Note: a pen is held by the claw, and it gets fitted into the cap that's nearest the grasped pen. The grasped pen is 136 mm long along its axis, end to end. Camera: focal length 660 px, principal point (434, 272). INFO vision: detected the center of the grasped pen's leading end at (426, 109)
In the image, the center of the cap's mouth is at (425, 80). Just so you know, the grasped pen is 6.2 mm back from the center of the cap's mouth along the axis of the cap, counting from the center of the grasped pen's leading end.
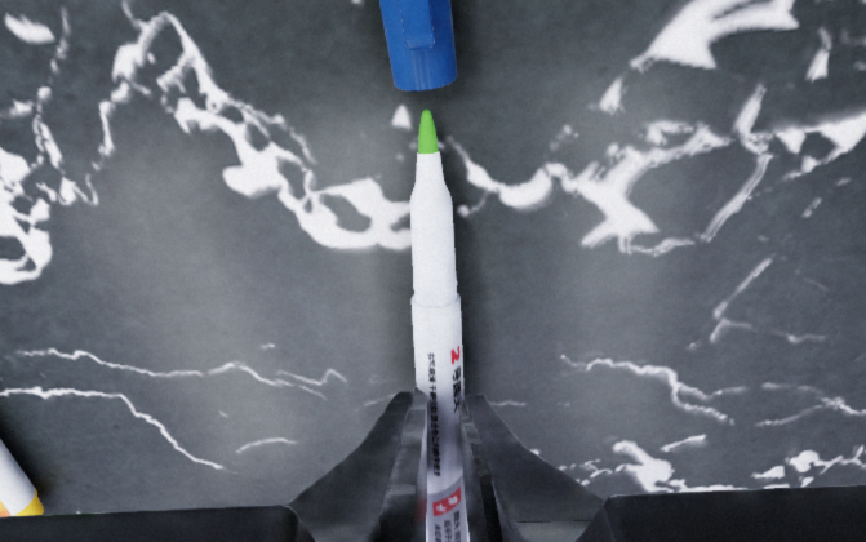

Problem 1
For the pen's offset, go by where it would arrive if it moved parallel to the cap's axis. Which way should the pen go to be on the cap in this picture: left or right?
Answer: right
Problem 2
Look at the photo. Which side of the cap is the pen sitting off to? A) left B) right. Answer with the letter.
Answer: A
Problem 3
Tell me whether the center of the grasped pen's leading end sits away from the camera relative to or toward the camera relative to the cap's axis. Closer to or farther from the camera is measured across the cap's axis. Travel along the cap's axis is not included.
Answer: Away
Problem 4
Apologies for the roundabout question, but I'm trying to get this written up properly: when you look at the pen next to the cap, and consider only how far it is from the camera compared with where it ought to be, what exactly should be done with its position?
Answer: Move it closer to the camera
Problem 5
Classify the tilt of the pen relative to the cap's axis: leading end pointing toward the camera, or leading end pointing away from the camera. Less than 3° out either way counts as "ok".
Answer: Away
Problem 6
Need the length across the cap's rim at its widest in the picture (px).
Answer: 55 px
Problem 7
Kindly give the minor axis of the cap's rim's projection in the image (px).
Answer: 16 px
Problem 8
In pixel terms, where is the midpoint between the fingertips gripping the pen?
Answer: (440, 382)
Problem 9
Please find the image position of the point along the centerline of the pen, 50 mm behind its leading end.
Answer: (438, 354)
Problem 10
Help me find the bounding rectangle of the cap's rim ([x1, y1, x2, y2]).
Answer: [398, 71, 453, 89]
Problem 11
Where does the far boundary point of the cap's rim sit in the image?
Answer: (424, 72)
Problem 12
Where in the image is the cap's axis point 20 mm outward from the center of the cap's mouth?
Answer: (440, 187)
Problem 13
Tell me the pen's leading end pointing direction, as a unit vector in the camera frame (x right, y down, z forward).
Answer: [-0.05, -0.92, -0.38]
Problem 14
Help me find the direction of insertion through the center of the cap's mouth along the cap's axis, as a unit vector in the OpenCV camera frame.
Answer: [-0.13, -0.83, -0.54]
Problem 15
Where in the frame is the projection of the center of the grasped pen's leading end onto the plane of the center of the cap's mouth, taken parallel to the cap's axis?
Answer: (421, 75)
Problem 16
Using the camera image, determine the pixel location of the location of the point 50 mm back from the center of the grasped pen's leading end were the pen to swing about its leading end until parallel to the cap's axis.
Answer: (456, 328)
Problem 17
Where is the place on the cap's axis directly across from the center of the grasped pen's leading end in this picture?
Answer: (430, 115)
